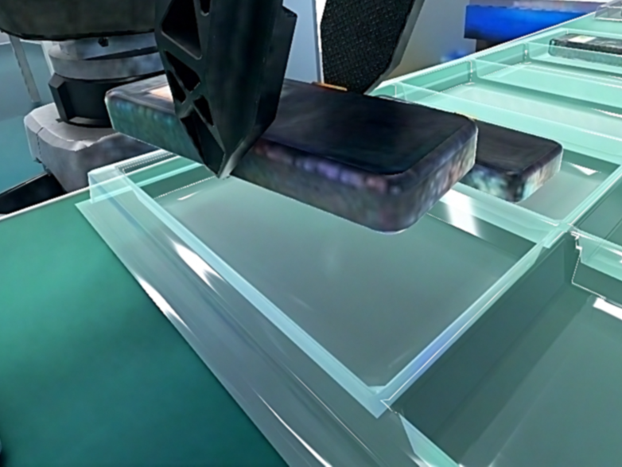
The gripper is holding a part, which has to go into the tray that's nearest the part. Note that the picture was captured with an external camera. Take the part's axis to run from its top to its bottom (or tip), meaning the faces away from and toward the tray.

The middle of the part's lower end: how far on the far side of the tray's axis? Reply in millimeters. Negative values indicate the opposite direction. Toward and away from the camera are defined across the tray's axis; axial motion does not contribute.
-12.3
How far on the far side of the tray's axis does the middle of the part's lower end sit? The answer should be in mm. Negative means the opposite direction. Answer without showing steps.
-12.3
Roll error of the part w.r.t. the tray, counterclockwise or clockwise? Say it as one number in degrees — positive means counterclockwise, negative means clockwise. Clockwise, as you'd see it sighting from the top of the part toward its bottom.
+11
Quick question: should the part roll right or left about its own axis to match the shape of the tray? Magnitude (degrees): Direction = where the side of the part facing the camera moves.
left, 11 degrees
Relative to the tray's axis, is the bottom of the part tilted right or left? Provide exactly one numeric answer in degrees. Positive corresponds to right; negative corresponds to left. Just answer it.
0
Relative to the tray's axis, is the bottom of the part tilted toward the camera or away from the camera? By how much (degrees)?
away, 1 degree
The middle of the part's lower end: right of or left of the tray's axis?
left
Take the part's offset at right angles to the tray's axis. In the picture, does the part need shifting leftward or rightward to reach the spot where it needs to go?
It needs shifting rightward.
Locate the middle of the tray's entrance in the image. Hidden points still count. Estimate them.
(309, 194)
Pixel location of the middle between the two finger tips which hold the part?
(279, 143)
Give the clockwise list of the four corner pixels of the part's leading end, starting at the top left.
(111, 132), (216, 97), (476, 165), (398, 244)
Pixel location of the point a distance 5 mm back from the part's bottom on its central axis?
(276, 133)
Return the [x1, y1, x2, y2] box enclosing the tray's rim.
[117, 117, 556, 396]
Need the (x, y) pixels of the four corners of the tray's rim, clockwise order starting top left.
(117, 169), (284, 117), (556, 226), (376, 396)
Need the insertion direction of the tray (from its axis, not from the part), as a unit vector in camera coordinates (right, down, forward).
[0.01, 0.90, 0.44]
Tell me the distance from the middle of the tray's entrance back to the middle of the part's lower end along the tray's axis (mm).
25.1 mm
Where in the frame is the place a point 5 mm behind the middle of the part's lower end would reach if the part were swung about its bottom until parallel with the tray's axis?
(276, 133)
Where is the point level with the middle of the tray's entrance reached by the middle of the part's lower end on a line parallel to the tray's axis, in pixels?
(286, 215)
